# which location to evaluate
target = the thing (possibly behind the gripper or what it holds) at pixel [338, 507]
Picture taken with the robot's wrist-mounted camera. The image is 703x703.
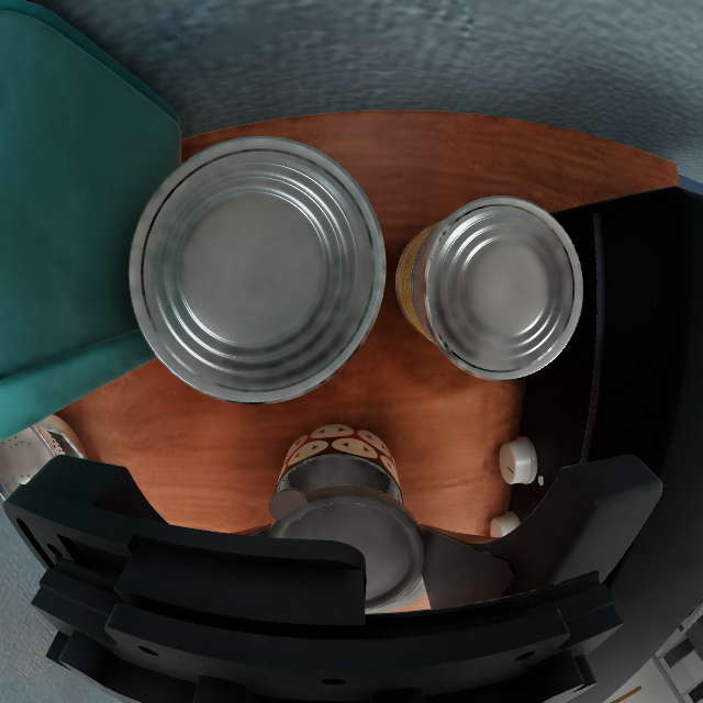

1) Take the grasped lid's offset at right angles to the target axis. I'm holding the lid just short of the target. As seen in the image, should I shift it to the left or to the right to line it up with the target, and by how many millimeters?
To the left, 4.0 mm
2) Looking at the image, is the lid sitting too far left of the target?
No
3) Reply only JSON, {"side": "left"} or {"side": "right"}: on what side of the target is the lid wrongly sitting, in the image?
{"side": "right"}
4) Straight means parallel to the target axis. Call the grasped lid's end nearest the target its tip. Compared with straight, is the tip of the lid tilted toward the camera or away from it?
The tip is tilted 9° away from the camera.
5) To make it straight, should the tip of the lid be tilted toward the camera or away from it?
The tip should be tilted 9° toward the camera.
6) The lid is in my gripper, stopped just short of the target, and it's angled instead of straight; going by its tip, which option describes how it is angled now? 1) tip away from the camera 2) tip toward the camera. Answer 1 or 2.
1
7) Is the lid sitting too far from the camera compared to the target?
Yes
